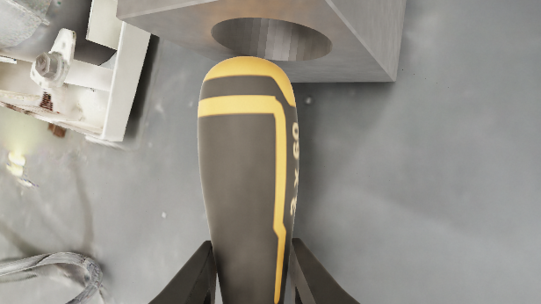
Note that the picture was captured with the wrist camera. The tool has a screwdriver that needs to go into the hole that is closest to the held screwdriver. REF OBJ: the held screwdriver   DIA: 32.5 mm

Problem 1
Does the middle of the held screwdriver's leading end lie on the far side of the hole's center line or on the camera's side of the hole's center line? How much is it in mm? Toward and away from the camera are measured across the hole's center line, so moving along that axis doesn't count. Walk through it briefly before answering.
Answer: Leading end at (246, 59), hole at (271, 43)
Gap along the axis ≈ 1.8 mm
Pushed straight in, it lands at (246, 53)
Its miss has a component of 13.7 px away from the camera
Scale that way ≈ 1.0 px/mm
Offset = 13.7 / 1.0 = 13.7 mm
Answer: far side, 13.7 mm
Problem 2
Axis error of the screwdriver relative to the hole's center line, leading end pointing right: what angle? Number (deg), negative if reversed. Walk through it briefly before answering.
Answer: Leading end at (246, 59)
50 mm back along its center line: (248, 213)
If it were straight, that would be at (227, 212)
The difference has a component of 21.5 px right
At about 3.08 px/mm, that's 21.5 / 3.08 = 7.0 mm
Its rear end leans asin(7.0 / 50) = 8° that way, so its leading end points left
Answer: -8
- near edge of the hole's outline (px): (277, 19)
